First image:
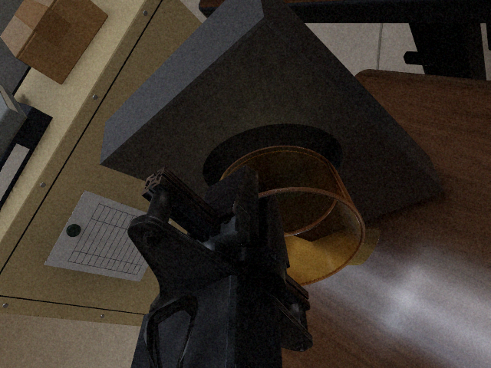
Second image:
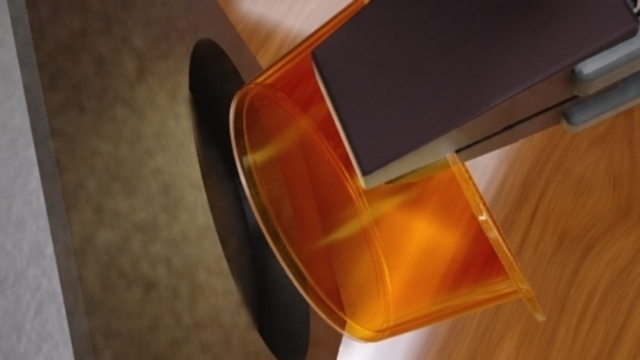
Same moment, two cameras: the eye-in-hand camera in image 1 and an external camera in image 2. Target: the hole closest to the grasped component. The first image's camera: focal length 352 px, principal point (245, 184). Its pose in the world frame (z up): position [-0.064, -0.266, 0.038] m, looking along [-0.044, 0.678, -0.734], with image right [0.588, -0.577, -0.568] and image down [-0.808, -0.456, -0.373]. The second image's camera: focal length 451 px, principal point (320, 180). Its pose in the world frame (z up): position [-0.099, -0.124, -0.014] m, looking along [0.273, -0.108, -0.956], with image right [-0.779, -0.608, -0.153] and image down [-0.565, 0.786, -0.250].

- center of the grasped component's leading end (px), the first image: (277, 195)
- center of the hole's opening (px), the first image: (272, 169)
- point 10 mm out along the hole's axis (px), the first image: (274, 183)
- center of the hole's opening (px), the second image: (262, 199)
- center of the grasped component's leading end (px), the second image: (318, 207)
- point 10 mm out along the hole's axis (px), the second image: (298, 188)
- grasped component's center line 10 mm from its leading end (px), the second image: (348, 191)
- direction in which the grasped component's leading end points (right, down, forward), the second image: [-0.84, 0.46, 0.29]
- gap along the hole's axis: 13 mm
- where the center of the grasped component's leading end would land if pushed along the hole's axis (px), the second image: (274, 219)
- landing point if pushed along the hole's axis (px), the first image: (274, 177)

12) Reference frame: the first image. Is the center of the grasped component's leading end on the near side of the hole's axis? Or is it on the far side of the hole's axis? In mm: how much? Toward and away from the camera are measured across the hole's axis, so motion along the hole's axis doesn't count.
10 mm to the far side

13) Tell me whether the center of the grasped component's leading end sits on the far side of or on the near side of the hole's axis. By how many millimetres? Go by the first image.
10 mm to the far side

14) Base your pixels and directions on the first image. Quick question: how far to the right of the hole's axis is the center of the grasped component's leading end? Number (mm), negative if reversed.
1

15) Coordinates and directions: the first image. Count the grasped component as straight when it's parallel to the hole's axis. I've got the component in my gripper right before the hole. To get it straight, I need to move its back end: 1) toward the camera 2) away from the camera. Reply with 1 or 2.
2

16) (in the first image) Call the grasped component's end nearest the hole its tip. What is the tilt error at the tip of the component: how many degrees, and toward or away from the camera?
18° away from the camera
